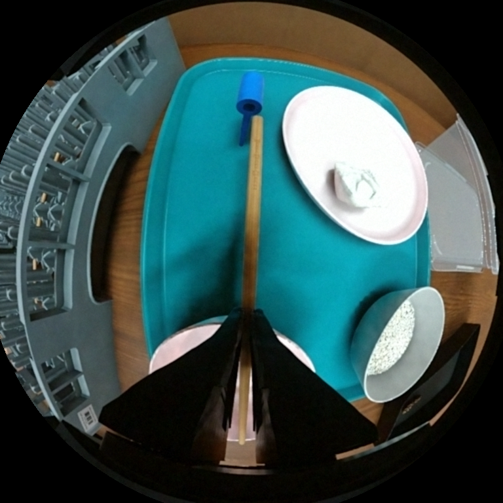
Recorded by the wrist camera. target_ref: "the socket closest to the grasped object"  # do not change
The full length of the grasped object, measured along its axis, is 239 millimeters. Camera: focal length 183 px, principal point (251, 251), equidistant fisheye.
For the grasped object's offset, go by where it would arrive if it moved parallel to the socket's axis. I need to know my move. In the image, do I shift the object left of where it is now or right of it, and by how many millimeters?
Left of it, 6 mm
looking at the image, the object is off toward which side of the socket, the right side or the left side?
the right side
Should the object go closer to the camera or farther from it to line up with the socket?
Closer
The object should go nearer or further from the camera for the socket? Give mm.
Nearer, 3 mm.
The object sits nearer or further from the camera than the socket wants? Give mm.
Further, 3 mm.
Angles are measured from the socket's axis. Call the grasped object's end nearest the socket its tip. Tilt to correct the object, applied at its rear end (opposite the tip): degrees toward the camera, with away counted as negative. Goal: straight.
-1.7°
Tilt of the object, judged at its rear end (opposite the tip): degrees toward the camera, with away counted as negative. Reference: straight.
1.7°
